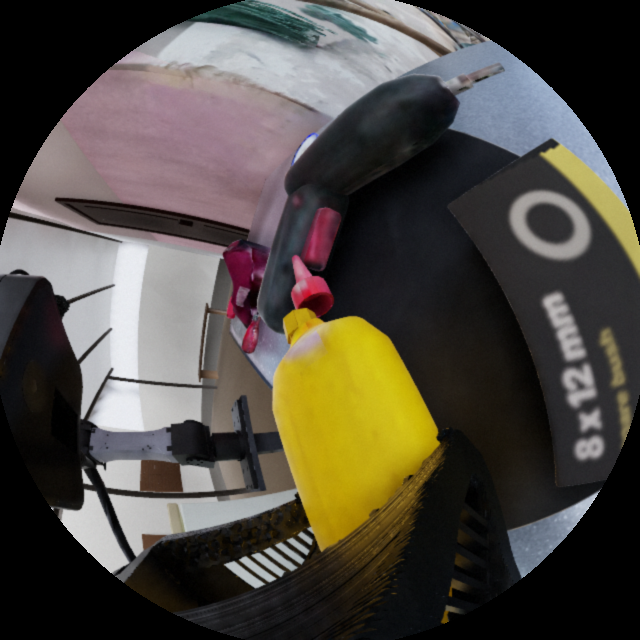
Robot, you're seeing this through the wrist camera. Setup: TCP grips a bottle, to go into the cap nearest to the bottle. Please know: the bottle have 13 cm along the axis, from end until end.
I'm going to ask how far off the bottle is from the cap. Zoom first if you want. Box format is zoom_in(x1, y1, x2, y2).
zoom_in(200, 260, 370, 430)
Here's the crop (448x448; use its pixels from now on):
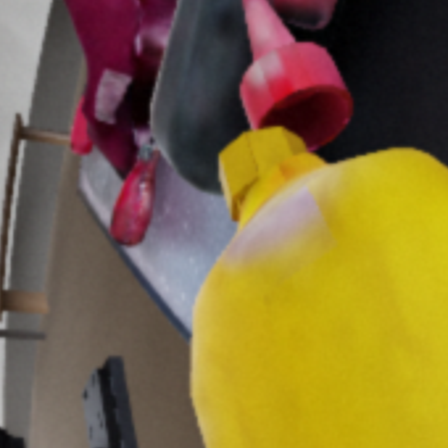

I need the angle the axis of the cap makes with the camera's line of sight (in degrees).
55.5

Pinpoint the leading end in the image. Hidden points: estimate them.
(260,157)

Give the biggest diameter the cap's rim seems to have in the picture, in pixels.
91

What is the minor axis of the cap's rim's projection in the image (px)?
52

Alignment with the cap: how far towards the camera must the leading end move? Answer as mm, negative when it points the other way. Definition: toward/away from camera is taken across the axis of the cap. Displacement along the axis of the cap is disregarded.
-6

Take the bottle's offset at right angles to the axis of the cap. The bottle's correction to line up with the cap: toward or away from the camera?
Away

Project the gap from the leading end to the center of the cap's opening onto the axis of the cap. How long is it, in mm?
7 mm

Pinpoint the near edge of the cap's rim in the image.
(296,95)

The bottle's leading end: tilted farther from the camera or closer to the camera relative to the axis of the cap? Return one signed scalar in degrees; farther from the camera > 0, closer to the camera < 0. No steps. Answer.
4.8

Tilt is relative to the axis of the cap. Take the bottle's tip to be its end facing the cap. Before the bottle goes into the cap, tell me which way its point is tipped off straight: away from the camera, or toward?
Away

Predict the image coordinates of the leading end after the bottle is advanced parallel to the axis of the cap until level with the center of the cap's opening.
(248,124)

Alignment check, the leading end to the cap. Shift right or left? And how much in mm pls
9 mm right

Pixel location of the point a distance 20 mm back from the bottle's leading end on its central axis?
(296,258)

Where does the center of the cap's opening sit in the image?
(304,122)

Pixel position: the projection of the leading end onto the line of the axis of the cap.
(318,154)

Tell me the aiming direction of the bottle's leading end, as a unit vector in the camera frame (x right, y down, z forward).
[-0.32, -0.75, 0.58]

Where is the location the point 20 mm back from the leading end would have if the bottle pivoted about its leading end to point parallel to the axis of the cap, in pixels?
(298,262)
